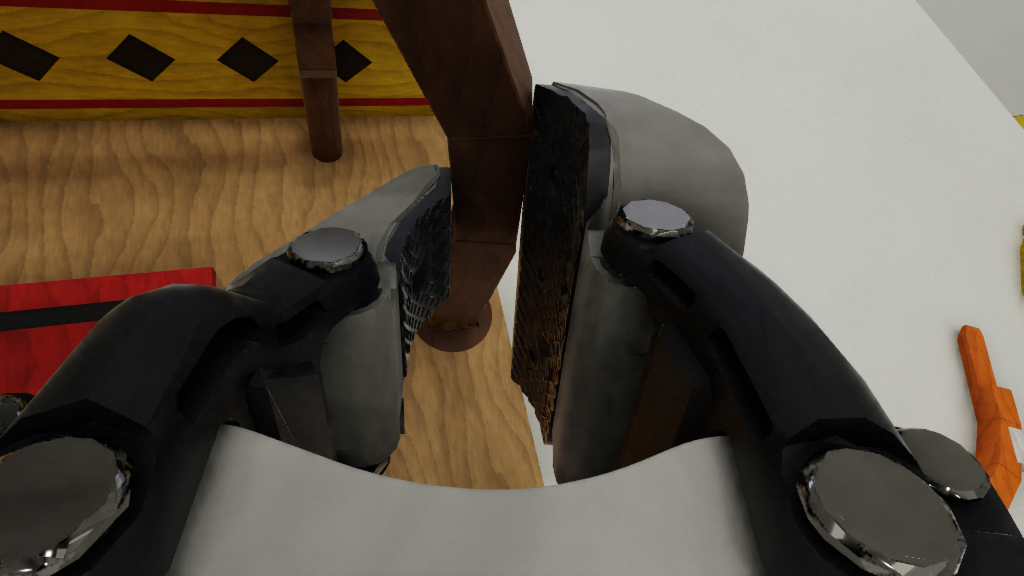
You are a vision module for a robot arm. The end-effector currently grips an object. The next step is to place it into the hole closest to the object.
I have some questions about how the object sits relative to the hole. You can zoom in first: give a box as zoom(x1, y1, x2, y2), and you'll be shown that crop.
zoom(370, 230, 520, 380)
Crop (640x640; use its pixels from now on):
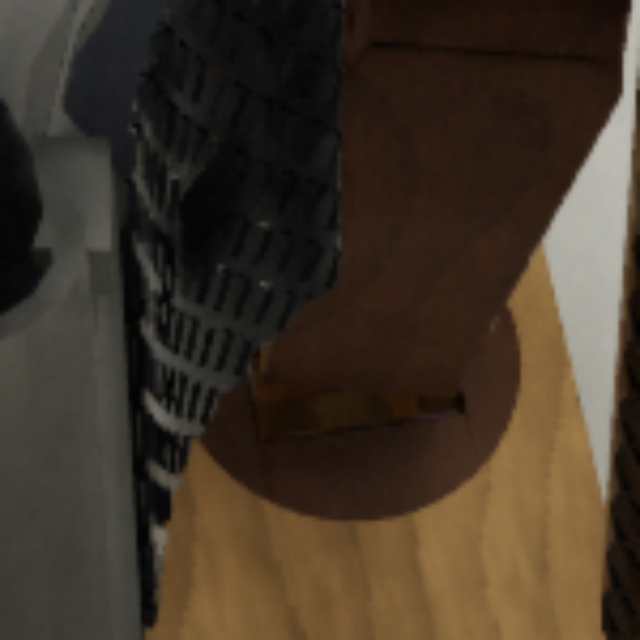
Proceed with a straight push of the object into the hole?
No. Tilt the object's top 5° farther from the camera, pivoting on its lower end. Twist it 12° counterclockwise, as seen from its top. Then guide it straight in.
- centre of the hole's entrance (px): [349, 353]
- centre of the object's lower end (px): [356, 337]
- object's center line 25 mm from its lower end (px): [398, 228]
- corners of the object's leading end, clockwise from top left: [273, 273], [443, 287], [439, 402], [265, 389]
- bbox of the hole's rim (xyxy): [238, 275, 459, 436]
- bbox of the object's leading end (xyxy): [265, 273, 443, 402]
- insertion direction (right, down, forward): [-0.23, 0.42, 0.88]
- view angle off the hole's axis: 23°
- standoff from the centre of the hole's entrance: 3 mm
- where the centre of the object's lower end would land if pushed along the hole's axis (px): [350, 353]
